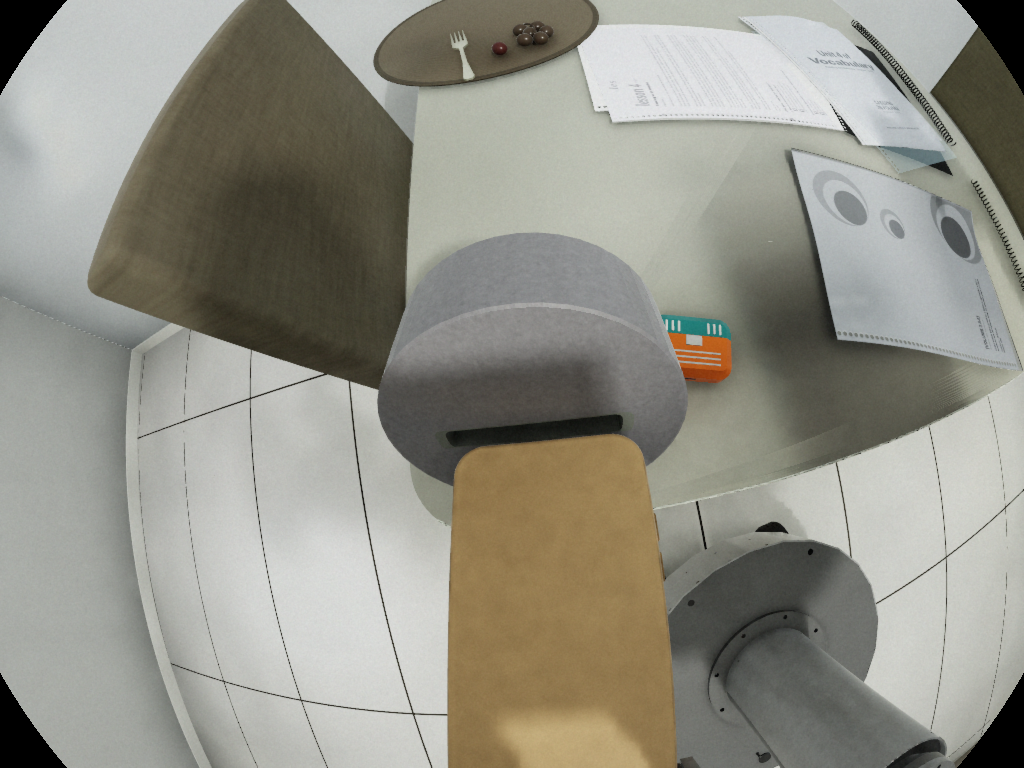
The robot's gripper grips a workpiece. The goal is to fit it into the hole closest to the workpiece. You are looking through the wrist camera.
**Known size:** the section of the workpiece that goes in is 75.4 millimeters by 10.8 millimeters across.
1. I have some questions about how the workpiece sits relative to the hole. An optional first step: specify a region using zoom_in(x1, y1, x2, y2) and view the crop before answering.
zoom_in(280, 198, 850, 768)
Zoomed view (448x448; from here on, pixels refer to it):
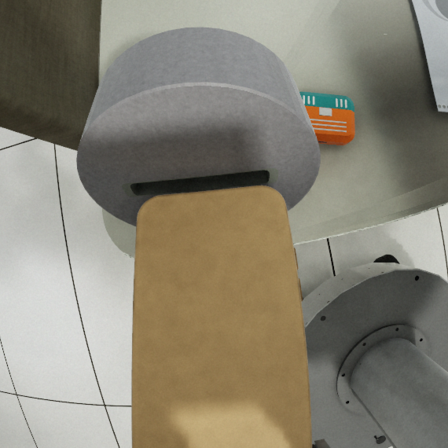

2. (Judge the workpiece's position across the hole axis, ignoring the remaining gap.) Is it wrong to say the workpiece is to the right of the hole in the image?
No

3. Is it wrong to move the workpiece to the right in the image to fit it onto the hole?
Yes

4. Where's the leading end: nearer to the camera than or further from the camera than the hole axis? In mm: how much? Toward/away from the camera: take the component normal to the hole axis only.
2.7 mm nearer

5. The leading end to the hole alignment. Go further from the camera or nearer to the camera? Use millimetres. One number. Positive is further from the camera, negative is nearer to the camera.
2.7

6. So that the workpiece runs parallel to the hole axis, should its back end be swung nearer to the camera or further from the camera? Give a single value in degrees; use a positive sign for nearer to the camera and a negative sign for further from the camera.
6

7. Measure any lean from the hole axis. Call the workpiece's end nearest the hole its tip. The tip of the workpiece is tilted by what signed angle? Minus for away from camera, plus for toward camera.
+6°

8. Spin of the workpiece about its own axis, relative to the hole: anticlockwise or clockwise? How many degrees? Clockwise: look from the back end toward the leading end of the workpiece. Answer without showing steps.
2 degrees clockwise

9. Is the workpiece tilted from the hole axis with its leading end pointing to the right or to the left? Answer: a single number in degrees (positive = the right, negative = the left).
-1

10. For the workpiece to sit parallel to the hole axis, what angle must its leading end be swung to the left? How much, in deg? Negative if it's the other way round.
-1

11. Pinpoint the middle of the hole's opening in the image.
[198, 183]

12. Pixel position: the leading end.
[209, 193]

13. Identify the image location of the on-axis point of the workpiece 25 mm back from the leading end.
[212, 238]

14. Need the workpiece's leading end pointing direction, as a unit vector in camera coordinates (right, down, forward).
[-0.02, -0.81, 0.59]

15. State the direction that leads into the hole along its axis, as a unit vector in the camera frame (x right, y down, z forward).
[0.02, -0.74, 0.68]

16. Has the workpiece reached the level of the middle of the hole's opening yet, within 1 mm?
no

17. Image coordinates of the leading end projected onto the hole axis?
[199, 196]

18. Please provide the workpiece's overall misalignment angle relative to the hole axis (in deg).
7
